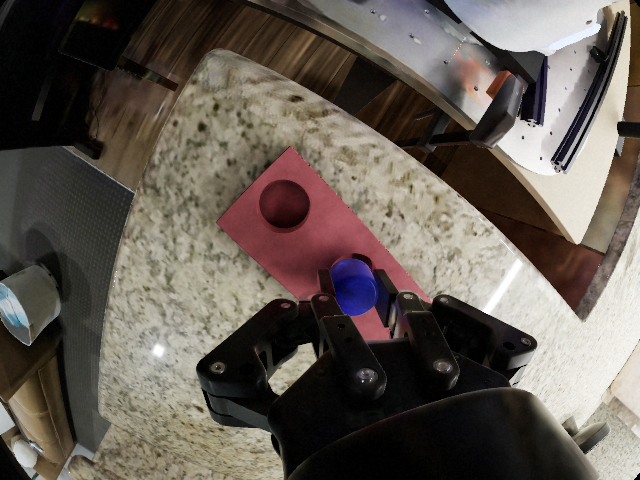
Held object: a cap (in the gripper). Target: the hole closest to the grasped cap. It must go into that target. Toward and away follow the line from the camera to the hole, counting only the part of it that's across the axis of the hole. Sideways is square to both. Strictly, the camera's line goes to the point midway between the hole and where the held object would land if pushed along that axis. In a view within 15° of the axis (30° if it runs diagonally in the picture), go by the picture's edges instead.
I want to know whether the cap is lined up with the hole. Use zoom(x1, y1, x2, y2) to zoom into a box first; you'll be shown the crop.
zoom(290, 220, 420, 350)
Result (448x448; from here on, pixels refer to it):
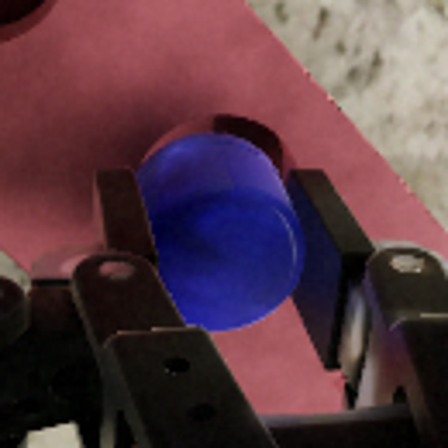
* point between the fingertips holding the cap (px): (206, 218)
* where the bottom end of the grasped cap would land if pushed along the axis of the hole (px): (197, 188)
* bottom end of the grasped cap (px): (203, 204)
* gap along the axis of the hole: 8.0 mm
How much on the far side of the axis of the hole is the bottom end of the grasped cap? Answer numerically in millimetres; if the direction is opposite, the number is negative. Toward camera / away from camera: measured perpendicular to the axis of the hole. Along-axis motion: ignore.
-3.5
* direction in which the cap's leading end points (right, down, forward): [-0.06, -0.36, 0.93]
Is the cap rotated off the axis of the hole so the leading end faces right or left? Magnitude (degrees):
2° right
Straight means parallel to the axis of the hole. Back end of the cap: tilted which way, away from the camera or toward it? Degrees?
Away from the camera, 4°
